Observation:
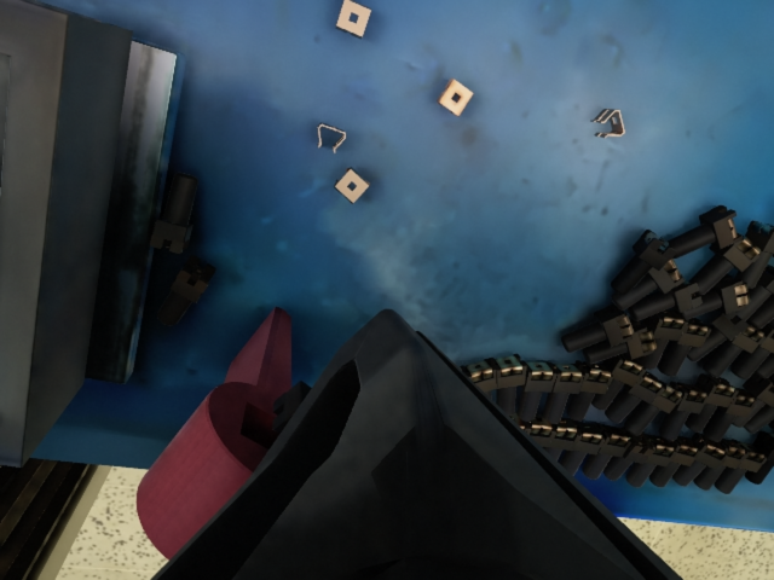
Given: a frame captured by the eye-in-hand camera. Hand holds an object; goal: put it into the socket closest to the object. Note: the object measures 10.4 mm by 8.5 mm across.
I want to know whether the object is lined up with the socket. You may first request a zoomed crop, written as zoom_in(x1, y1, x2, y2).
zoom_in(200, 370, 360, 530)
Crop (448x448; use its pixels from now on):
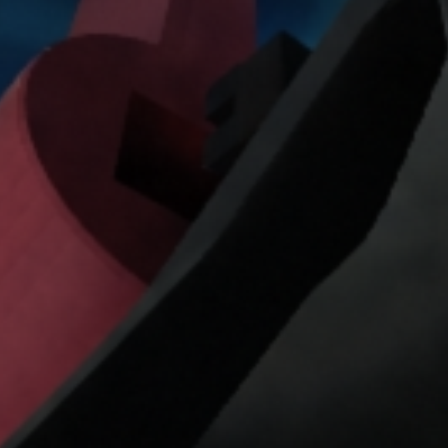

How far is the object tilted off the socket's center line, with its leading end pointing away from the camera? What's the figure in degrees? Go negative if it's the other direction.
1

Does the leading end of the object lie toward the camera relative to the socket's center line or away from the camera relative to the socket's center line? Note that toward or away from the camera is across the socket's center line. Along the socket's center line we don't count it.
Toward

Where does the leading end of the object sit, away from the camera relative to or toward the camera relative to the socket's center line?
Toward

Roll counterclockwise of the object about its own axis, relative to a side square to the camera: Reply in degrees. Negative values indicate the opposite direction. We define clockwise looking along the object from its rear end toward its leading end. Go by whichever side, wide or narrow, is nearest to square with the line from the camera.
33

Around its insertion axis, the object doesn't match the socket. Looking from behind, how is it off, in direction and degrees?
Counter-clockwise by 6°

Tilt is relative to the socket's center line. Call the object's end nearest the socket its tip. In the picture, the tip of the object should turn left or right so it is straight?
right

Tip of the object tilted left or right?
Left

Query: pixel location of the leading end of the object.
[257, 166]

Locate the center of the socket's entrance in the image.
[199, 174]

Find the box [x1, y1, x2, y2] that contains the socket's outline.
[113, 88, 275, 266]

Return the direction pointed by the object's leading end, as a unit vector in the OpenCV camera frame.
[-0.74, 0.64, 0.22]

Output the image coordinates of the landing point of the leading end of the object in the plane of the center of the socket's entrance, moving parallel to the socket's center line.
[214, 216]
